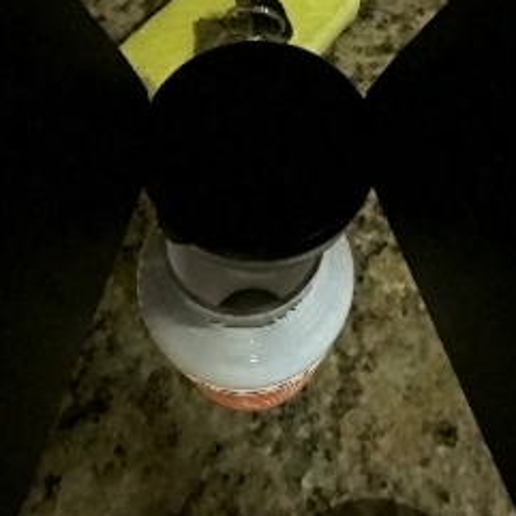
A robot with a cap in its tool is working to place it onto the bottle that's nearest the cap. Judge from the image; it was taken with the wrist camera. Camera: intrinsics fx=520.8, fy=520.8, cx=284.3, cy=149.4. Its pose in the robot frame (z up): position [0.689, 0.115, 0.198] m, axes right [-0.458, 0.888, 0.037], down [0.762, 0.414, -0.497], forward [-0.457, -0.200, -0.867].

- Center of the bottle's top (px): (243,231)
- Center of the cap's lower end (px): (259,167)
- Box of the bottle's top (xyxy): [160, 159, 325, 317]
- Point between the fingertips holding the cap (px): (251,116)
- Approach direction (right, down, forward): [-0.04, 0.50, 0.87]
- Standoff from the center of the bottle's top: 6.7 mm
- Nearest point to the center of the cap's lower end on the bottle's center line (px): (242,218)
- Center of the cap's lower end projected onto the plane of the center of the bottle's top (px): (259,183)
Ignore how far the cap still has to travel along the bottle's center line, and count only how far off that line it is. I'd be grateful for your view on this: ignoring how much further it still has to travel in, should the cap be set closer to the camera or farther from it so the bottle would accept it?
closer
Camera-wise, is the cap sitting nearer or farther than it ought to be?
farther
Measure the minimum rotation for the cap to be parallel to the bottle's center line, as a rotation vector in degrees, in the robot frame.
[4, -5, 0]
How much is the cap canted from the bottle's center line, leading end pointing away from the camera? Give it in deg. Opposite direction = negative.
+6
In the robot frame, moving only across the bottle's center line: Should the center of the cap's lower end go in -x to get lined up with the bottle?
No
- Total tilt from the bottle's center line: 6°
